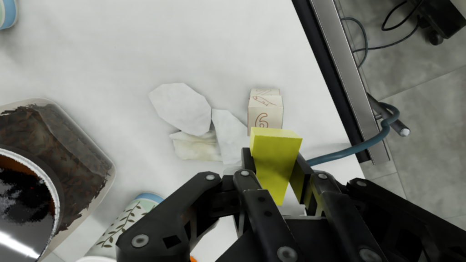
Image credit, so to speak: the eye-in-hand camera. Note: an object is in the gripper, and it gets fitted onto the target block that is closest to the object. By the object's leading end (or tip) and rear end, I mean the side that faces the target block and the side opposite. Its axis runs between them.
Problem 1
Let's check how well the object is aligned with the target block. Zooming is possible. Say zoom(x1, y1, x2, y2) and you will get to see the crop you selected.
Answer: zoom(200, 50, 370, 220)
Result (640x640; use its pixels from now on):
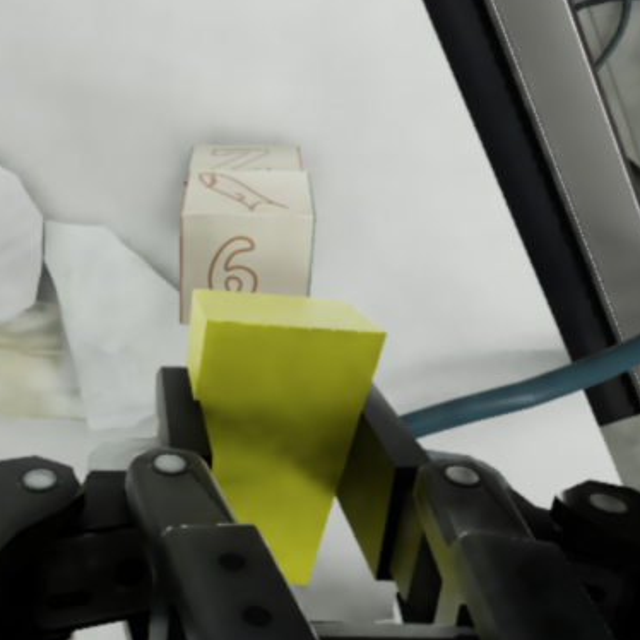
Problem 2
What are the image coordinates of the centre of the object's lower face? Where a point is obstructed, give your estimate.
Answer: x=252, y=441
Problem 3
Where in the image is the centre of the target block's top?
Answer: x=244, y=273
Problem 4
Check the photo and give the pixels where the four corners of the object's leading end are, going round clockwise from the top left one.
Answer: x=192, y=287, x=346, y=299, x=307, y=584, x=164, y=574
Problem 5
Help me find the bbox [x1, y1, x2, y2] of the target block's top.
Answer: [178, 212, 317, 331]
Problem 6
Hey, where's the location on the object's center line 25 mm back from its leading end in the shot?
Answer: x=273, y=494
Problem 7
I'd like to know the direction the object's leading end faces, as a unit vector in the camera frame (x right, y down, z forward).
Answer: [0.00, -0.21, 0.98]
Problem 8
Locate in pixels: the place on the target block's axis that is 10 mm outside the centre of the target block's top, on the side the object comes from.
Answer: x=244, y=293
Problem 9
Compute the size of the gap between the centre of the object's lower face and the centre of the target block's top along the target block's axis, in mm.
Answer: 41.3 mm
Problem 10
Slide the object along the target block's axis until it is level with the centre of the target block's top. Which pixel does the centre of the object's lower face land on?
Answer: x=253, y=337
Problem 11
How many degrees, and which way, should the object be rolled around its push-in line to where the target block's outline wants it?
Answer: 5° counterclockwise.
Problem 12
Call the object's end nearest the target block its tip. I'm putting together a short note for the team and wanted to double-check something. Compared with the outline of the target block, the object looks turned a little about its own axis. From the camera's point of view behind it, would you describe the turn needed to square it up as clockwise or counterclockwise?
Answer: Counterclockwise
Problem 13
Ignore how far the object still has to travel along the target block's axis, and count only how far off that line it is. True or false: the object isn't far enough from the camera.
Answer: False
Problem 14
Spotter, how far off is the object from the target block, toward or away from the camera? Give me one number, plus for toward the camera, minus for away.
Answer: -17.2 mm
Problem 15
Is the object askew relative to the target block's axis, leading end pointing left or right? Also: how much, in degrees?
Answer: Left, 8°
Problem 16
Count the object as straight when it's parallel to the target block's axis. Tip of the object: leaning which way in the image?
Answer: Left
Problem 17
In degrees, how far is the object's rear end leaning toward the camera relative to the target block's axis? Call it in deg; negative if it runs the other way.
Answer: +17
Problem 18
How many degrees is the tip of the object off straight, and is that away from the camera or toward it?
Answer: 17°, away from the camera
